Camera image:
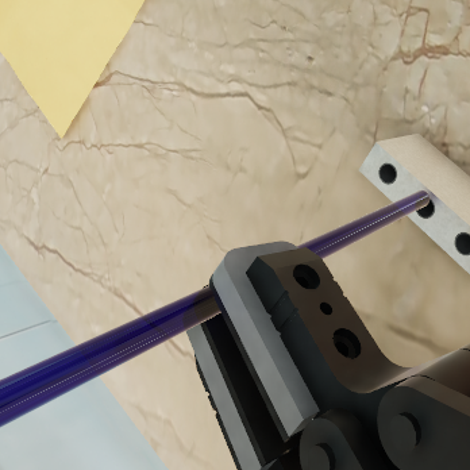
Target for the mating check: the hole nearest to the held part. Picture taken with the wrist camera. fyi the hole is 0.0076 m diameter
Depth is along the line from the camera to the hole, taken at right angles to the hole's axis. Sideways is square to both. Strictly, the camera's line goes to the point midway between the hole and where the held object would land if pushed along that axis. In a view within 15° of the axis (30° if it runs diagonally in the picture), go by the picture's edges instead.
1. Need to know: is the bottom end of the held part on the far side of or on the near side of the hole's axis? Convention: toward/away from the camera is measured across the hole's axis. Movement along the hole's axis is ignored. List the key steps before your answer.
Leading end at (424, 196), hole at (424, 207)
Gap along the axis ≈ 0.9 mm
Pushed straight in, it lands at (426, 196)
Its miss has a component of 5.3 px to the near side
Scale that way ≈ 2.23 px/mm
Offset = 5.3 / 2.23 = 2.4 mm
Final answer: near side
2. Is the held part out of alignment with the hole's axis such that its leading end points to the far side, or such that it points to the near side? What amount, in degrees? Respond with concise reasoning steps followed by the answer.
Leading end at (424, 196)
50 mm back along its center line: (356, 230)
If it were straight, that would be at (353, 228)
The difference has a component of 1.7 px to the near side
At about 2.67 px/mm, that's 1.7 / 2.67 = 0.6 mm
Its back end leans asin(0.6 / 50) = 1° that way, so its leading end points to the far side
Final answer: 1° to the far side
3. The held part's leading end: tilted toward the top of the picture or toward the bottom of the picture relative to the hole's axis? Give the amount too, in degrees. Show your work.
Leading end at (424, 196)
50 mm back along its center line: (356, 230)
If it were straight, that would be at (353, 228)
The difference has a component of 2.8 px toward the bottom of the picture
At about 3.32 px/mm, that's 2.8 / 3.32 = 0.8 mm
Its back end leans asin(0.8 / 50) = 1° that way, so its leading end points toward the top of the picture
Final answer: 1° up
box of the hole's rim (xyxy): [416, 197, 433, 217]
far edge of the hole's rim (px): (417, 210)
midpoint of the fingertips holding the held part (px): (253, 299)
